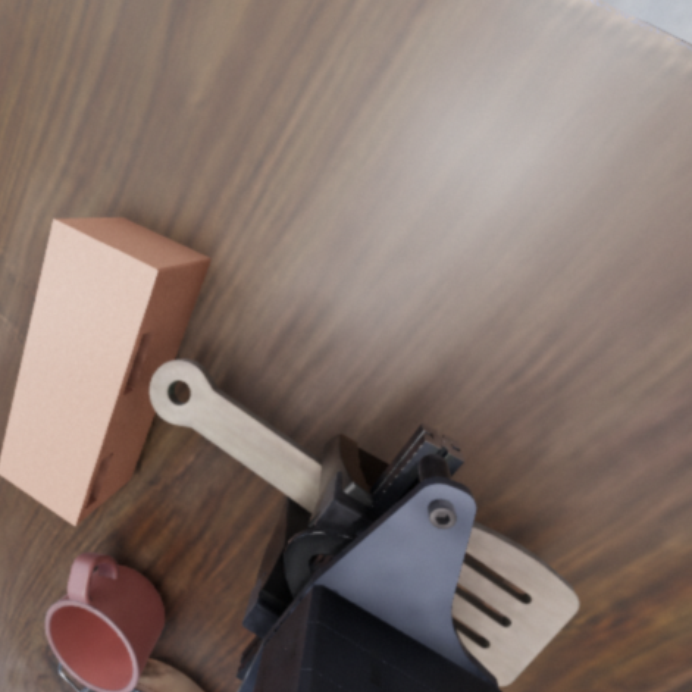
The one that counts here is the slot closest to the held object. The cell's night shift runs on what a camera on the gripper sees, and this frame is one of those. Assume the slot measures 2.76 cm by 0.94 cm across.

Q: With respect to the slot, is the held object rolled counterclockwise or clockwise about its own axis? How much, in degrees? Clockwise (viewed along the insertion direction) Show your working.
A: Across its leading end, its midline runs from (149, 386) to (163, 361)
Matched to the slot, that would run from (151, 386) to (162, 361)
So it's rolled about 11° clockwise
=> clockwise, 11 degrees
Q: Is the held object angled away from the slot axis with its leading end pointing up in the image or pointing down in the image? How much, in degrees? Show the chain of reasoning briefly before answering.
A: Leading end at (156, 374)
50 mm back along its center line: (262, 448)
If it were straight, that would be at (270, 437)
The difference has a component of 13.4 px down in the image
At about 2.74 px/mm, that's 13.4 / 2.74 = 4.9 mm
Its tail end leans asin(4.9 / 50) = 6° that way, so its leading end points up in the image
=> up, 6 degrees
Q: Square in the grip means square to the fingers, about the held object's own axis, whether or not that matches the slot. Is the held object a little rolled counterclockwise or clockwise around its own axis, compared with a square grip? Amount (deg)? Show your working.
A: Across its leading end, its midline runs from (149, 386) to (163, 361)
Square in the fingers, that would run from (151, 386) to (162, 361)
So it's rolled about 12° clockwise
=> clockwise, 12 degrees
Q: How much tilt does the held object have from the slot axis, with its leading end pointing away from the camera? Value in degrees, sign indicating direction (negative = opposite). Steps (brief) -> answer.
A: If it were straight, the held object would be seen about 71° from end-on
It's seen about 71° from end-on
Its tail end leans 71 - 71 = 0°
=> 0
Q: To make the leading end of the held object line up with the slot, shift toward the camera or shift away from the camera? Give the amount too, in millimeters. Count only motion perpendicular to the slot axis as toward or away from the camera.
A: toward, 3.9 mm
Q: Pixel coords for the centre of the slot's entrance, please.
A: (138, 363)
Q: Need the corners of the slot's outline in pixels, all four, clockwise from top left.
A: (142, 334), (154, 329), (134, 389), (122, 396)
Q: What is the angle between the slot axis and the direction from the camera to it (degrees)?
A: 69 degrees
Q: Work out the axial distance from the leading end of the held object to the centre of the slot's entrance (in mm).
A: 7.5 mm
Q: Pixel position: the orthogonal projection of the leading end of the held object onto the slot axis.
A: (154, 372)
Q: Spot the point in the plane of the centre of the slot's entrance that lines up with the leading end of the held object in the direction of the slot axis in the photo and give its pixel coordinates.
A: (141, 365)
